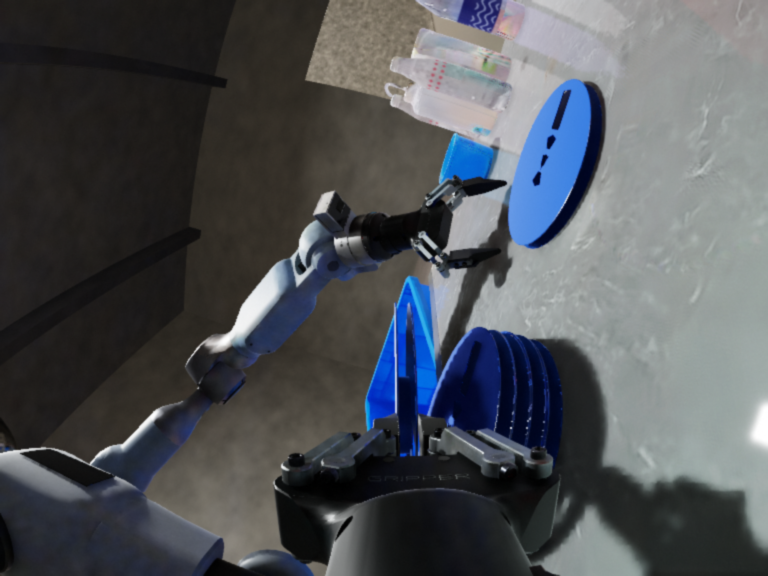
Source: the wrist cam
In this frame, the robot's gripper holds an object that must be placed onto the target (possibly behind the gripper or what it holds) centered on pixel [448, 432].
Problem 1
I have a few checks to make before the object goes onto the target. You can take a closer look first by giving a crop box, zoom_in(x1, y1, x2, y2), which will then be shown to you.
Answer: zoom_in(280, 186, 670, 576)
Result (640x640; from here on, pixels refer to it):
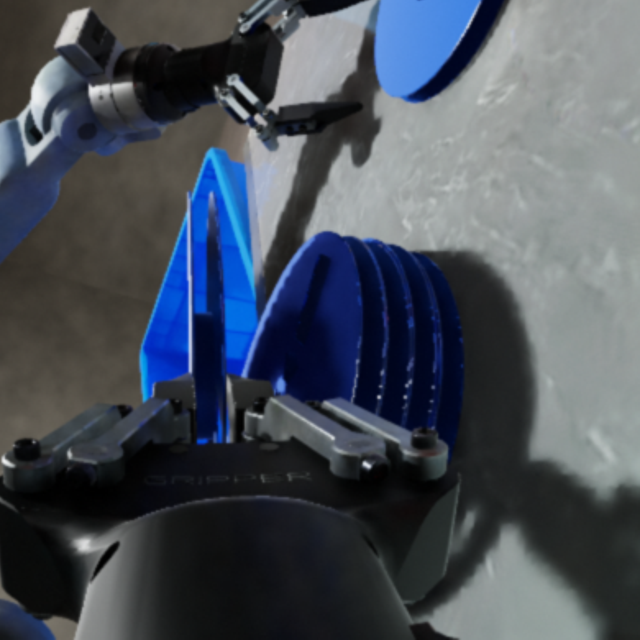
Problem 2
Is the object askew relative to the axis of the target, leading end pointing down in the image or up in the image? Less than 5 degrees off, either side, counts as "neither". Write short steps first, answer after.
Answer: Leading end at (214, 375)
10 mm back along its center line: (193, 376)
If it were straight, that would be at (194, 370)
The difference has a component of 5.4 px down in the image
At about 2.07 px/mm, that's 5.4 / 2.07 = 2.6 mm
Its rear end leans asin(2.6 / 10) = 15° that way, so its leading end points up in the image
=> Up
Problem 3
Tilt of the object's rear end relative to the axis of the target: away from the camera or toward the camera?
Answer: Away
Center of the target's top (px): (276, 405)
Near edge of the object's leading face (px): (226, 385)
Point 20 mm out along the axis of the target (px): (238, 396)
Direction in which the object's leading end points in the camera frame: [1.00, -0.01, -0.02]
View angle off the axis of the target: 73 degrees
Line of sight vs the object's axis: 87 degrees
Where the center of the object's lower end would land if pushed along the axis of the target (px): (280, 391)
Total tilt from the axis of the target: 17 degrees
